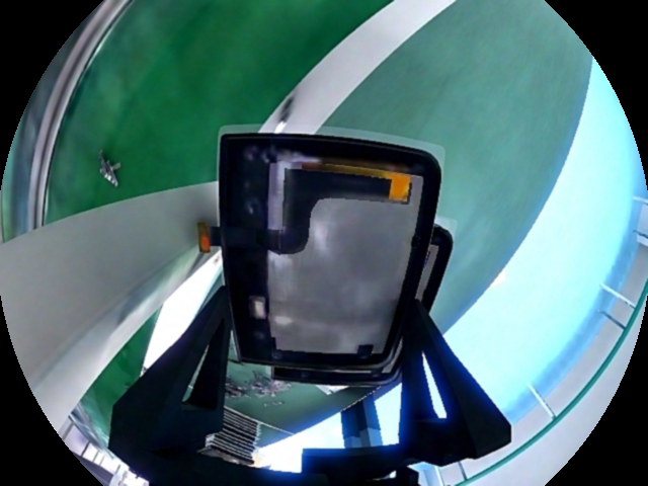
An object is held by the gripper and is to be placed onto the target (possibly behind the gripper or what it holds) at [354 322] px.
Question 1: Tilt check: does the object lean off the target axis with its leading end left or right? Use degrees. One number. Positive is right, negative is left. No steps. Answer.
1
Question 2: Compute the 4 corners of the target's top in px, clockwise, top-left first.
(282, 200), (458, 230), (394, 385), (270, 379)
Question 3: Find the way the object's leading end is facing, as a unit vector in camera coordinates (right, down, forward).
[-0.01, -0.33, 0.94]
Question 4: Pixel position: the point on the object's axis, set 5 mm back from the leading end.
(322, 279)
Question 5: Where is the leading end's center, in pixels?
(322, 273)
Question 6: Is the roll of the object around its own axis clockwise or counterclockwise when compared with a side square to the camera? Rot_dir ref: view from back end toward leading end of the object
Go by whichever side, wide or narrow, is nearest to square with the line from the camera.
clockwise
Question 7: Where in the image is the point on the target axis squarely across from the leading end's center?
(356, 327)
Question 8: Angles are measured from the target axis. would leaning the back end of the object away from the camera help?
no
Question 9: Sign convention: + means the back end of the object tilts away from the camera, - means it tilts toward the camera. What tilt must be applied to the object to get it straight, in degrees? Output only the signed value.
-2
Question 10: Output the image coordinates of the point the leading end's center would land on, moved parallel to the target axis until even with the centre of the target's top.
(322, 269)
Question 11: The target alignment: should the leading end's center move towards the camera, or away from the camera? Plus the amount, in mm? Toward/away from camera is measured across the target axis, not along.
away, 35.5 mm
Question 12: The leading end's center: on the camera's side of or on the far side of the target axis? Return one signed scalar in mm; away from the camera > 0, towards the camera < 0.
-35.5
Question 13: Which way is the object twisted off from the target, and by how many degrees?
Counterclockwise, 4°
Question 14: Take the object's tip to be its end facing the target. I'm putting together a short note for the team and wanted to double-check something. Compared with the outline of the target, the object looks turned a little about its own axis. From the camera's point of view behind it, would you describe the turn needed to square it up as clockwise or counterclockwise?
Clockwise
